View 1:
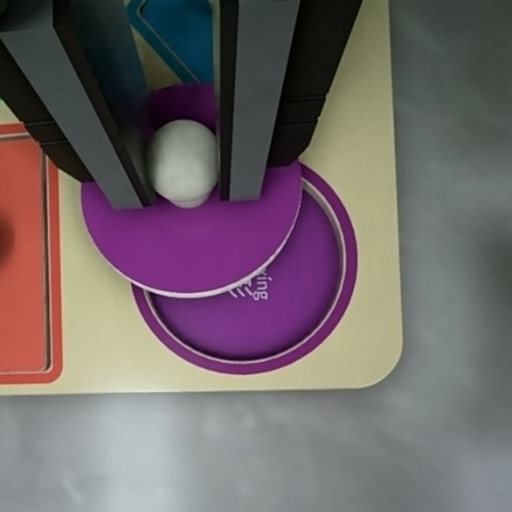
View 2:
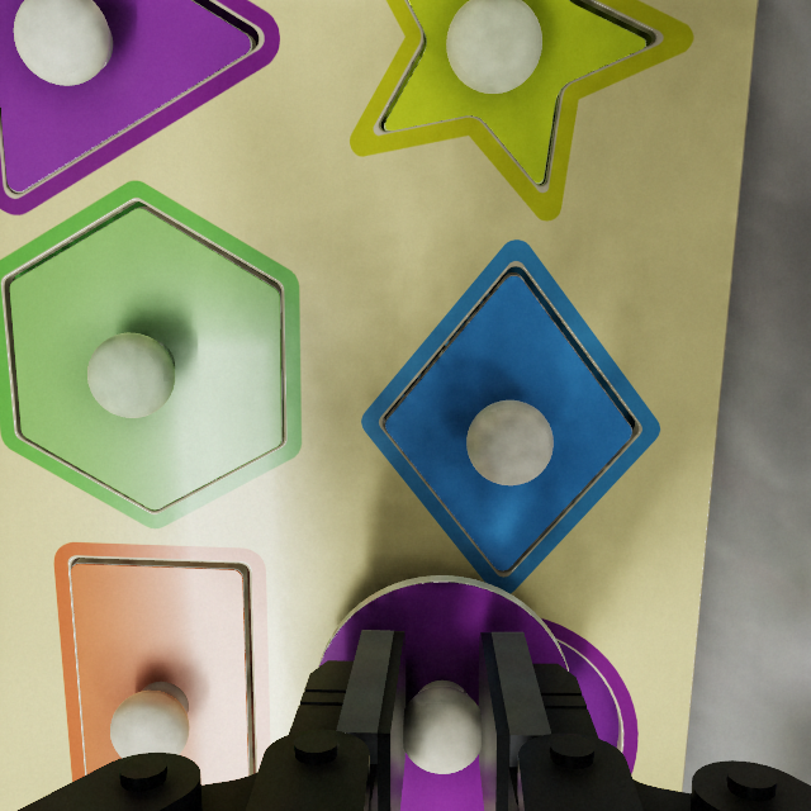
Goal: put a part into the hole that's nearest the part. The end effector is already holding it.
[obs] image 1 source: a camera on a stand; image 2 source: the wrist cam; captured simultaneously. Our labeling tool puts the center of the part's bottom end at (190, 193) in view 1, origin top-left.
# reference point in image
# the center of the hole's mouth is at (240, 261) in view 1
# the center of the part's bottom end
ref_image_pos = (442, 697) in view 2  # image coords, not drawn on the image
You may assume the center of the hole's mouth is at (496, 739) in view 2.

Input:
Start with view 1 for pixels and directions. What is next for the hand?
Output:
Tilt the part's back end 5° toward the viewer, pivoting on its leading end. Shift the part 8 mm to the right and 13 mm toward the viewer. Then guide it straight in.
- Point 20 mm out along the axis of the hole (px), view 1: (242, 235)
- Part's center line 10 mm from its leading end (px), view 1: (184, 165)
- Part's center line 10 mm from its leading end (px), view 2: (442, 726)
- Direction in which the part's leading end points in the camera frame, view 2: [0.05, -0.16, 0.99]
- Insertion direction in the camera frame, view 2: [0.06, -0.25, 0.97]
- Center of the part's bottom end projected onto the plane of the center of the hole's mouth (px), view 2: (443, 673)
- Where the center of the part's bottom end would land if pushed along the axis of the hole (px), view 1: (194, 207)
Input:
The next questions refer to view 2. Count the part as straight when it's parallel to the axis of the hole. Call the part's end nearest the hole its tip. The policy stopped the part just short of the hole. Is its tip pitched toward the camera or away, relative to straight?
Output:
Its tip is pitched away from the camera.
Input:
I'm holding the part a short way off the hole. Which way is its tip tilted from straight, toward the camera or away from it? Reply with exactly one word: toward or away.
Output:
away
